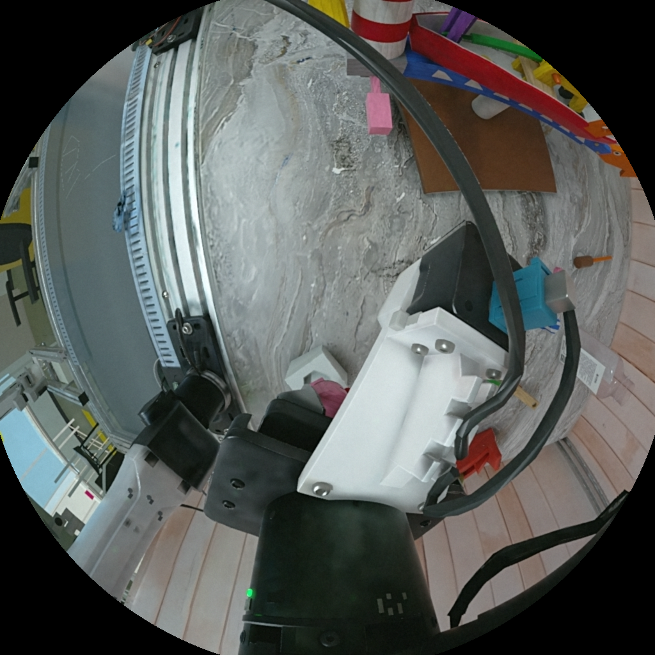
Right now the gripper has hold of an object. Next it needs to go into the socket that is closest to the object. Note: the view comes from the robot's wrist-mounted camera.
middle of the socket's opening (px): x=318, y=386
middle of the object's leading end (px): x=324, y=394
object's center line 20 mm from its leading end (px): x=327, y=401
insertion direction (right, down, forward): [-0.10, -0.03, 0.99]
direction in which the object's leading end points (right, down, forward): [-0.13, -0.02, 0.99]

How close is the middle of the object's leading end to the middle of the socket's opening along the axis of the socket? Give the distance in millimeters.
Can't tell exactly from this far: probably 22 to 47 mm. A closer look would settle it.
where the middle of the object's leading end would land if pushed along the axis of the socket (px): x=321, y=383

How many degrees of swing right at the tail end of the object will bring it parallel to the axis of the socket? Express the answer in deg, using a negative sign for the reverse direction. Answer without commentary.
-2

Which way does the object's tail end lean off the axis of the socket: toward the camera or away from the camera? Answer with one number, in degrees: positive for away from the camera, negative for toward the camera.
0

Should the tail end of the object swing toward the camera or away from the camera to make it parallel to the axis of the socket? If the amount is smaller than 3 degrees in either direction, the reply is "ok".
ok

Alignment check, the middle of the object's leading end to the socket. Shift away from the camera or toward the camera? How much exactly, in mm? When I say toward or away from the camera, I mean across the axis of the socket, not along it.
2.6 mm away

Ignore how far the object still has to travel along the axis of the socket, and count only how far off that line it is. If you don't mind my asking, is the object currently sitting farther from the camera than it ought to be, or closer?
closer
